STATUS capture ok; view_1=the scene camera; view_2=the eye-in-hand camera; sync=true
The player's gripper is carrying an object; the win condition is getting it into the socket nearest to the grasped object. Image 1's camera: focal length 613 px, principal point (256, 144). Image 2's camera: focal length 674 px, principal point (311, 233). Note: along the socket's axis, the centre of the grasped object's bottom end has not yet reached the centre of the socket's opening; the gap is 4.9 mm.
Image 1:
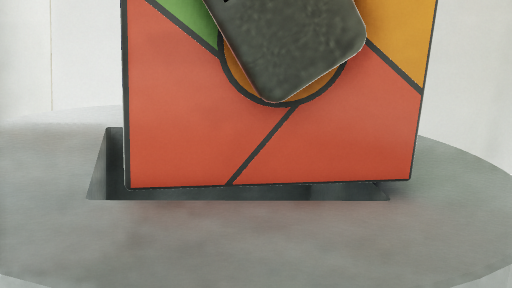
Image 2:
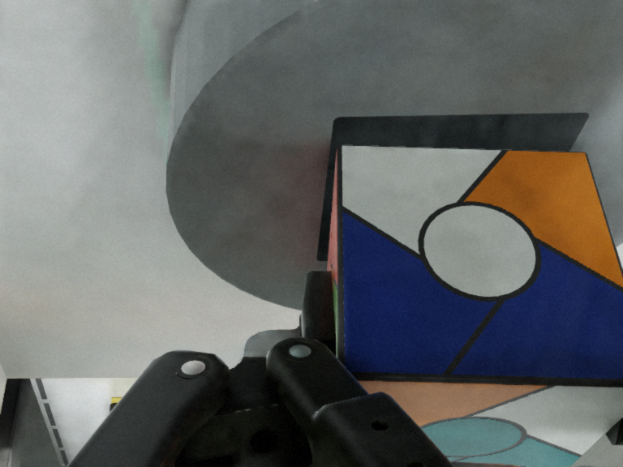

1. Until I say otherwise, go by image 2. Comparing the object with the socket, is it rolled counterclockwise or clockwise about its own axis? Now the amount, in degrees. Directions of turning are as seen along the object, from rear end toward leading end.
counterclockwise, 2 degrees
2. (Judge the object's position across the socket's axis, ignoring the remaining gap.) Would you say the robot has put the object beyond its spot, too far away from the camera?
Yes
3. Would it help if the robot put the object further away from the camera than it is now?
No
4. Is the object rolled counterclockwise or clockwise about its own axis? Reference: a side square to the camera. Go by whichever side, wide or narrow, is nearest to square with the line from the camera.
clockwise
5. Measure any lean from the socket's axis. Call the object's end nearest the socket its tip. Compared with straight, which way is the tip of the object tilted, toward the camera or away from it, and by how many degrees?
Away from the camera, 3°
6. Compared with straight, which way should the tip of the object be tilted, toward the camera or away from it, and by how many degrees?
Toward the camera, 3°
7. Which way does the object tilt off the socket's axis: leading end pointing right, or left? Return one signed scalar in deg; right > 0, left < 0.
5
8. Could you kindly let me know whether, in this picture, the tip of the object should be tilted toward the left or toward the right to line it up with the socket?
The tip should be tilted toward the left.
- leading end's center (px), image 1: (248, 137)
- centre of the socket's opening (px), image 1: (226, 157)
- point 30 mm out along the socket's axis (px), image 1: (233, 28)
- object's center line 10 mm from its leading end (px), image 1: (250, 96)
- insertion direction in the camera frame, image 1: [-0.06, 0.97, 0.25]
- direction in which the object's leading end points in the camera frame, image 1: [-0.05, 0.94, 0.35]
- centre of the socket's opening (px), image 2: (436, 196)
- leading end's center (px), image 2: (440, 222)
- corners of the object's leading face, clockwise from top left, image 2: (336, 142), (589, 149), (519, 284), (326, 278)
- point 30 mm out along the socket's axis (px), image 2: (461, 297)
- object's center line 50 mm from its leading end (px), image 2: (462, 405)
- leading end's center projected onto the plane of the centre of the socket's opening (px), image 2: (437, 207)
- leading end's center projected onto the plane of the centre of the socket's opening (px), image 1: (247, 157)
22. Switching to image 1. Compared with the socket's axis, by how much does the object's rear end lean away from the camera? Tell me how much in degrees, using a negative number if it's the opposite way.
-6
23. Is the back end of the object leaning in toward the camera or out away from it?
toward
